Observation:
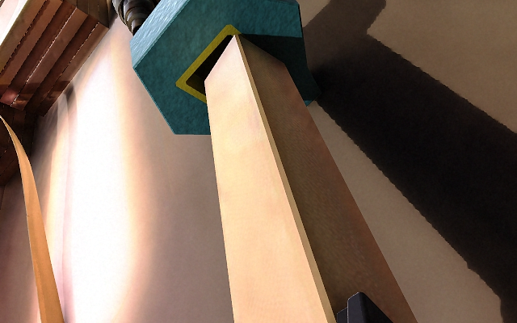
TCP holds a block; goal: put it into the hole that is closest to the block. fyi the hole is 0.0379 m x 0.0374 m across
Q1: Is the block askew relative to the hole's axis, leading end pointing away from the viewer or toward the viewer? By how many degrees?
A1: away, 10°
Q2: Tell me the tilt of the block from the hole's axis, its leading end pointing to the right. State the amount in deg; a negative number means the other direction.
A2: 4
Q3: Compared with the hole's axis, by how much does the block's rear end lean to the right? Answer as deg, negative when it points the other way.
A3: -4
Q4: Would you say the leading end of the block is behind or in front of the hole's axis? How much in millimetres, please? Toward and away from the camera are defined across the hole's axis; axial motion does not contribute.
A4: in front, 1 mm
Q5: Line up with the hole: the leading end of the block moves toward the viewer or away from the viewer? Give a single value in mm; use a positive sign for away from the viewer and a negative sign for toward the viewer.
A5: 1
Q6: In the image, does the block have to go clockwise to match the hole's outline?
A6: Yes.
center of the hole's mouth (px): (230, 76)
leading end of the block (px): (244, 73)
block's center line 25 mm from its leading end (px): (251, 95)
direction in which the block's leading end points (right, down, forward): [-0.17, -0.65, 0.74]
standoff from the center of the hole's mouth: 4 mm
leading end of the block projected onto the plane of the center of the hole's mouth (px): (242, 69)
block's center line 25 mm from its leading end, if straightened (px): (257, 100)
